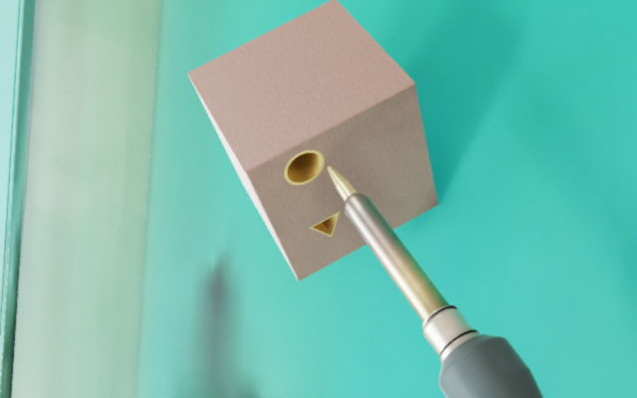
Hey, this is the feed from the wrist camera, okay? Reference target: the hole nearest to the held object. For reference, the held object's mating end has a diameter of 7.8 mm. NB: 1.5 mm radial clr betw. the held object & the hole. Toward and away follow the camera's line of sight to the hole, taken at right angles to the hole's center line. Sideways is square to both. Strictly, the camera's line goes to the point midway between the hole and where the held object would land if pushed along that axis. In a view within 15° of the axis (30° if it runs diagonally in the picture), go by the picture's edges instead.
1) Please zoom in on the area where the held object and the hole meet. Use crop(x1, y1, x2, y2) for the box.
crop(250, 60, 390, 200)
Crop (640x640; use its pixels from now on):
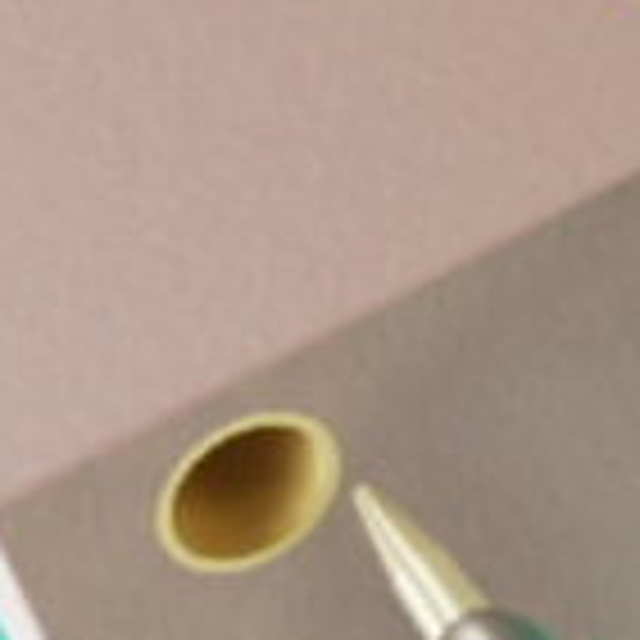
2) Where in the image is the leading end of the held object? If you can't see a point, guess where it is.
(358, 487)
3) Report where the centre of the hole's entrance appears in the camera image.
(249, 493)
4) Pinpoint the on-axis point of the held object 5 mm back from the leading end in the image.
(397, 540)
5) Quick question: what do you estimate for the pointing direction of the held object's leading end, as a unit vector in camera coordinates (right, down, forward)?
[-0.48, -0.69, 0.55]
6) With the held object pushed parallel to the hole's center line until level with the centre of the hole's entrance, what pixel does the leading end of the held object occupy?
(335, 455)
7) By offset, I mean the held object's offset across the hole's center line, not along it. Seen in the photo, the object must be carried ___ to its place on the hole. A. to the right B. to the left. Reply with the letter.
B
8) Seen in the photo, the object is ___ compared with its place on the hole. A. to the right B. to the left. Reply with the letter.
A
